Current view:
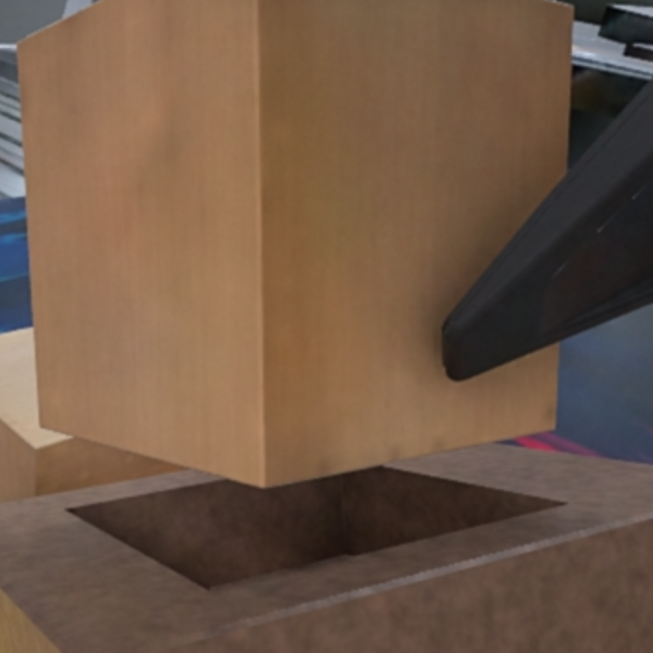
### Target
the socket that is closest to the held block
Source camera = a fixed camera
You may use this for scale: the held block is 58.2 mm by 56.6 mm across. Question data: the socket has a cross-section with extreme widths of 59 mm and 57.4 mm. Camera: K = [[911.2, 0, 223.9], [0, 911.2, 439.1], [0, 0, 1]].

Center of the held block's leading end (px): (285, 429)
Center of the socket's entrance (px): (292, 506)
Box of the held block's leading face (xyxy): [38, 395, 556, 490]
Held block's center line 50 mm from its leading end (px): (282, 93)
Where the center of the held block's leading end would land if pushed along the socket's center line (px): (292, 506)
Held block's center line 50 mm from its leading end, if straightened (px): (258, 96)

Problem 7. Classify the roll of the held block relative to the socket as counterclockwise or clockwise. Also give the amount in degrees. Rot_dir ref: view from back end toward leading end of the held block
Counterclockwise, 10°

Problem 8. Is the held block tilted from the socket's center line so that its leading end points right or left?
Left

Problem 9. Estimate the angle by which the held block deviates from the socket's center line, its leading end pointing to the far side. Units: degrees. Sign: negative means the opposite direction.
1
